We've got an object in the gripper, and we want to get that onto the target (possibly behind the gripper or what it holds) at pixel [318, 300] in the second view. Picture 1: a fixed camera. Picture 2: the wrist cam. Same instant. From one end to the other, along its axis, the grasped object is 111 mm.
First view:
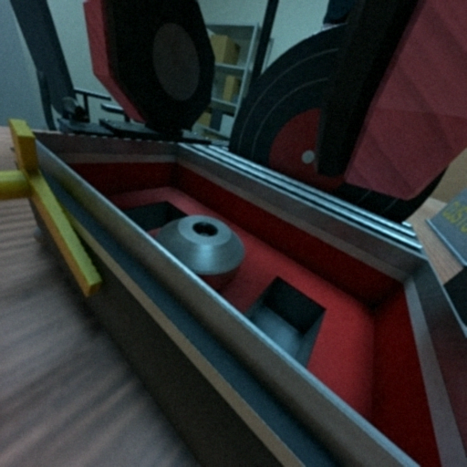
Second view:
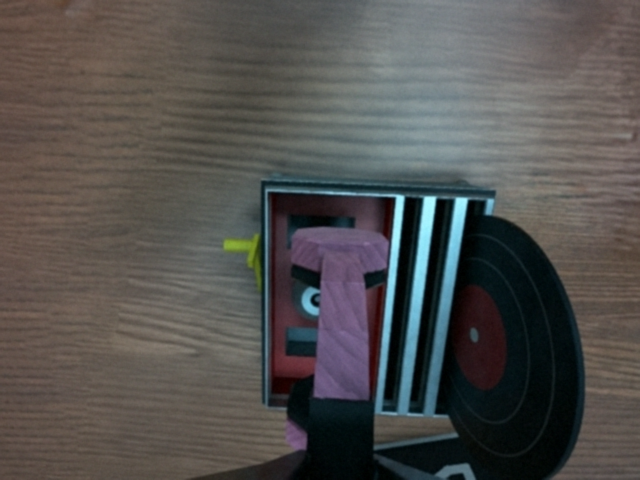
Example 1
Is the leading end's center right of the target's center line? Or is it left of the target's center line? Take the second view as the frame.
Right

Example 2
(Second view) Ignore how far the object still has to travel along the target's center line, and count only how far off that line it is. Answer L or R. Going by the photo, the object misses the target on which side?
R

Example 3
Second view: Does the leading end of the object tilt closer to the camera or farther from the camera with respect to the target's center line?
Farther

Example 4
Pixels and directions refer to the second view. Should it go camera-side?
No.

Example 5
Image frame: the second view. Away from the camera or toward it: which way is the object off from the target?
toward

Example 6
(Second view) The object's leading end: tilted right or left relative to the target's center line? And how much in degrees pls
Right, 1°
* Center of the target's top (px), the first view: x=205, y=228
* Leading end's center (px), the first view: x=232, y=145
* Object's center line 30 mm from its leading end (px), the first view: x=251, y=33
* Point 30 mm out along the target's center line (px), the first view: x=221, y=153
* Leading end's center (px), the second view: x=333, y=320
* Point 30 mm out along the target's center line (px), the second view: x=316, y=322
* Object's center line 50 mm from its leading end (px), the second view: x=334, y=369
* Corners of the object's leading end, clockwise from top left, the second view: x=319, y=226, x=358, y=228, x=346, y=404, x=311, y=402
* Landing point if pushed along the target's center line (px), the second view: x=332, y=296
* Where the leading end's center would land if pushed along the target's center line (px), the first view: x=215, y=219
